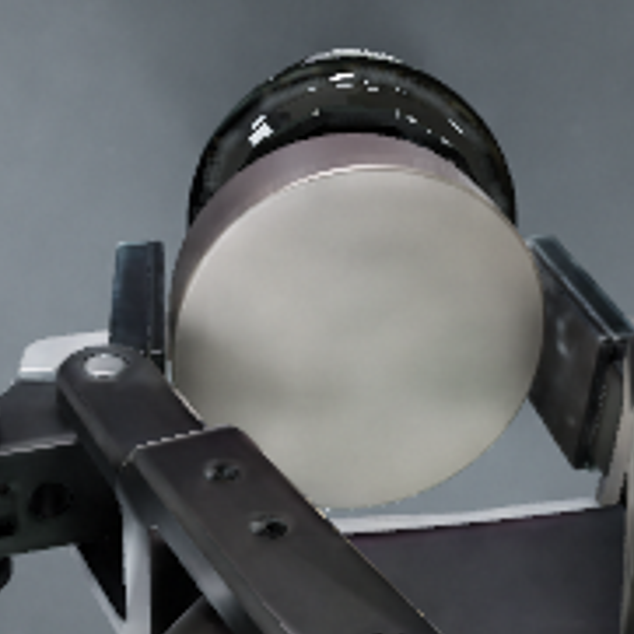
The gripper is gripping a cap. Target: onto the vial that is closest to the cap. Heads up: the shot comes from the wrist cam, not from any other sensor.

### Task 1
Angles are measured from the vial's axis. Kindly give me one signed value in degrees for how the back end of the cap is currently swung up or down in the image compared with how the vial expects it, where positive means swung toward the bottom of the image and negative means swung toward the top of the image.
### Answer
+9°

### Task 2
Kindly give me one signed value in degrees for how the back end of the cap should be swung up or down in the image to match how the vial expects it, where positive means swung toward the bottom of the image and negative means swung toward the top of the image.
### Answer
-9°

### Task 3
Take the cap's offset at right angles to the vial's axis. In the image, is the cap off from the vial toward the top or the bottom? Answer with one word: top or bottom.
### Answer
bottom

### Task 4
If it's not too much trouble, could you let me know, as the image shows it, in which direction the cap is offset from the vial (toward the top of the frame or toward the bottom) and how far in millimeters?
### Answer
Toward the bottom of the frame, 5.3 mm
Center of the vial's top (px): x=354, y=255
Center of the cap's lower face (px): x=343, y=301
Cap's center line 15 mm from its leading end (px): x=360, y=343
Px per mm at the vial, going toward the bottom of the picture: 6.0
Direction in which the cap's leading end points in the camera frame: [-0.01, -0.21, 0.98]

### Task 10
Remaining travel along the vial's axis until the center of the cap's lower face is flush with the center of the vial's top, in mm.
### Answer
Unclear when looking along the axis: probably 0 to 18 mm. A side view would help.
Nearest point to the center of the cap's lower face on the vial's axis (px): x=354, y=268
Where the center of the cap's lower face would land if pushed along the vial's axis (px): x=343, y=286
